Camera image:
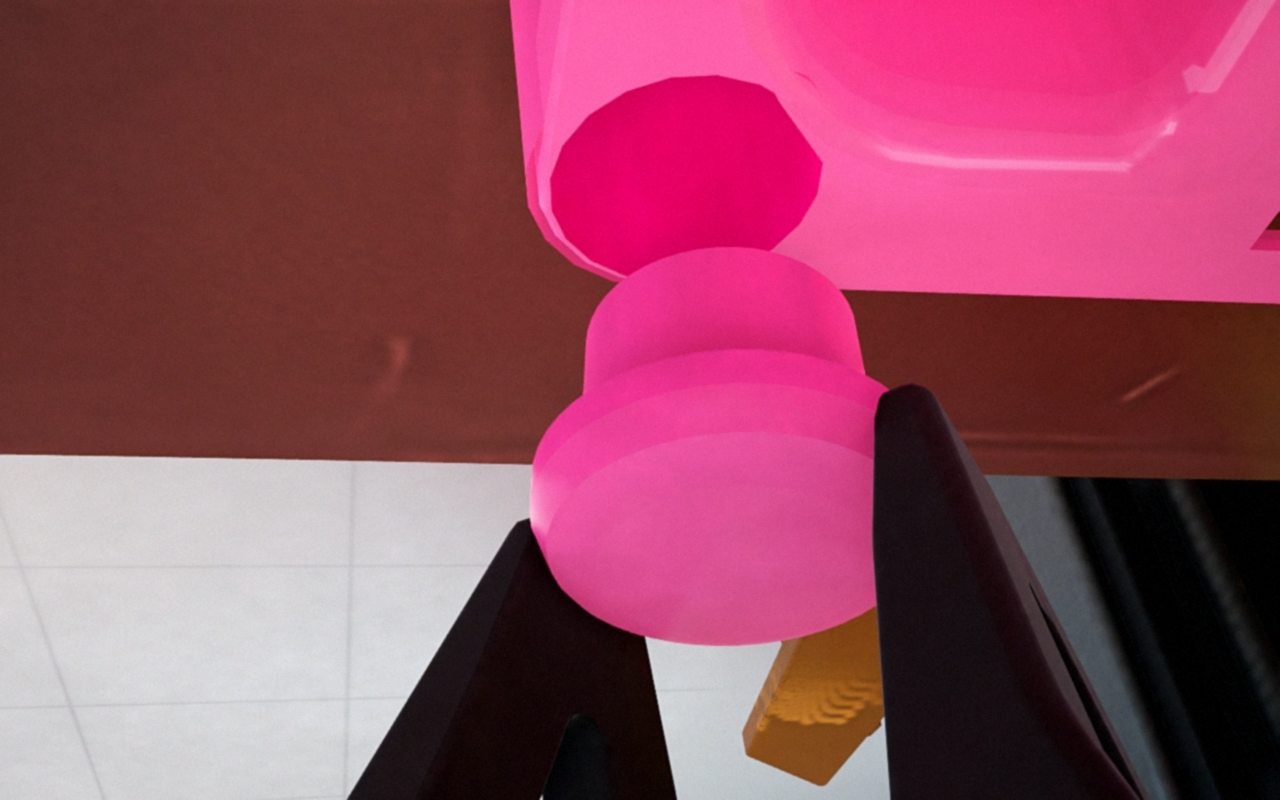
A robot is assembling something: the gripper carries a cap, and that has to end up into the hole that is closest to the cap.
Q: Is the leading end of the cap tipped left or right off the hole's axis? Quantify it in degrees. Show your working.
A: Leading end at (720, 346)
20 mm back along its center line: (734, 551)
If it were straight, that would be at (763, 557)
The difference has a component of 26.6 px left
At about 13.93 px/mm, that's 26.6 / 13.93 = 1.9 mm
Its back end leans asin(1.9 / 20) = 5° that way, so its leading end points right
So: Right, 5°
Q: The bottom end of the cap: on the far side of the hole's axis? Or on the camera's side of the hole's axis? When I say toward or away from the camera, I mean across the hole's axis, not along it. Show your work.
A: Leading end at (720, 346), hole at (686, 186)
Gap along the axis ≈ 15.8 mm
Pushed straight in, it lands at (693, 211)
Its miss has a component of 26.2 px away from the camera
Scale that way ≈ 8.19 px/mm
Offset = 26.2 / 8.19 = 3.2 mm
So: Far side
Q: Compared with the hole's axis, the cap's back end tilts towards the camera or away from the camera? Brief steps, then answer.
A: If it were straight, the cap would be seen about 51° from end-on
It's seen about 47° from end-on
Its back end leans 51 - 47 = 4° towards the camera, so its leading end points away from the camera
So: Towards
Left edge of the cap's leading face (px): (588, 364)
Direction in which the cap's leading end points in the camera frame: [-0.01, -0.76, 0.65]
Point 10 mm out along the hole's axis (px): (703, 269)
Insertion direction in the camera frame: [-0.12, -0.79, 0.61]
